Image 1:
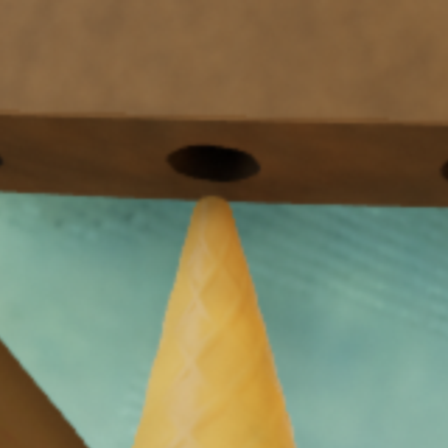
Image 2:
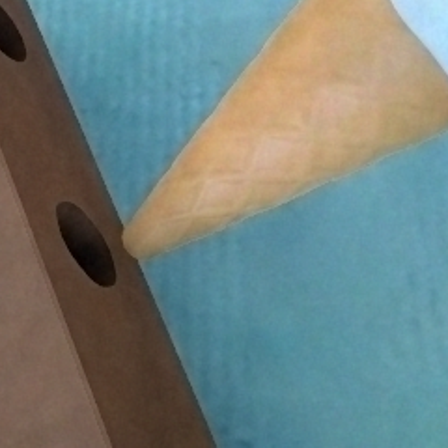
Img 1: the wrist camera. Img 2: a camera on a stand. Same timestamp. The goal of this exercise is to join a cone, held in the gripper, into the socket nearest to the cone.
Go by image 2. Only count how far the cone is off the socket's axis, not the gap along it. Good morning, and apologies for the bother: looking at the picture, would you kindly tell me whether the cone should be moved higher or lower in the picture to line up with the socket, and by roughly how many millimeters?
Higher, by 4 mm
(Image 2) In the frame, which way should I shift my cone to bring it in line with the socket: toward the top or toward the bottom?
top
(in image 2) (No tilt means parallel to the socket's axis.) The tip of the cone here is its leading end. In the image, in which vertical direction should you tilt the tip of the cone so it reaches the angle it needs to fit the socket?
Up
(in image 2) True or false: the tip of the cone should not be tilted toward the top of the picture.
False
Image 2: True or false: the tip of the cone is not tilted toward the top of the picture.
True
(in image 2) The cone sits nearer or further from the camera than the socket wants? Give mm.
Further, 7 mm.
